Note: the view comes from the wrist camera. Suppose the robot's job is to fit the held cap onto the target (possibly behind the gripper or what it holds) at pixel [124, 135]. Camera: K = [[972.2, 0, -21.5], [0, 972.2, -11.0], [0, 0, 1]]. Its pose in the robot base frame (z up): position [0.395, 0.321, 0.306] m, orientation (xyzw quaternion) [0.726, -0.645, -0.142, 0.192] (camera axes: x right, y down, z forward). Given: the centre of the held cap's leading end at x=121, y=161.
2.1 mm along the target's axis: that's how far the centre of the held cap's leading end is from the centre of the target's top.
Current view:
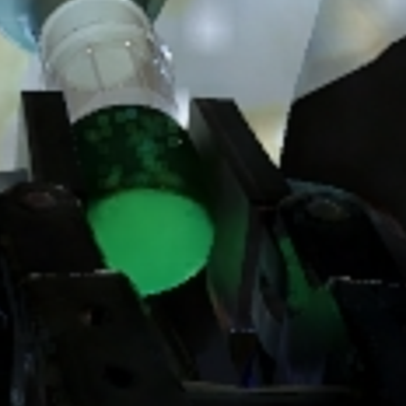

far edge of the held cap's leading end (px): x=136, y=214
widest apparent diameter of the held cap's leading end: 146 px
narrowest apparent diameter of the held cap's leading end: 113 px
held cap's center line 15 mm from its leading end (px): x=136, y=221
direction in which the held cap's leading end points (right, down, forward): [-0.03, -0.48, 0.88]
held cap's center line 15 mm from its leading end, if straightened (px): x=137, y=220
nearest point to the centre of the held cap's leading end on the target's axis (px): x=127, y=142
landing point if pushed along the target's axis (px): x=119, y=154
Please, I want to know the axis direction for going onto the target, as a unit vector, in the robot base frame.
[0.00, 0.00, -1.00]
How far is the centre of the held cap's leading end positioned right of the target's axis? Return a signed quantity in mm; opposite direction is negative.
-1.9
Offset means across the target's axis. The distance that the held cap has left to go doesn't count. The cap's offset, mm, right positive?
-1.9 mm
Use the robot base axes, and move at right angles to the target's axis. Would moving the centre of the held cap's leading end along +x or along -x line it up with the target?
+x
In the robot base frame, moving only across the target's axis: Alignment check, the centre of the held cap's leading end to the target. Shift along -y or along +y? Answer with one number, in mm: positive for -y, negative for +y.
0.2
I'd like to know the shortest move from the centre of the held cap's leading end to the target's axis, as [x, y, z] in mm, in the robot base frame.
[4.1, -0.2, 0.0]
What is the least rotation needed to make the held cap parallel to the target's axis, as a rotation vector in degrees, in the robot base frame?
[0, 1, 0]
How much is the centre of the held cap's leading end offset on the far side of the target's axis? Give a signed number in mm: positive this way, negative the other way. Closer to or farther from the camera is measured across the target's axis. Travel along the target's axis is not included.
3.7
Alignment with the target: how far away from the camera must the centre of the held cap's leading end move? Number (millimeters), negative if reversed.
-3.7
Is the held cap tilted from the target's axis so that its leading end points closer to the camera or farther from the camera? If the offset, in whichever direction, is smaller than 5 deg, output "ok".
ok
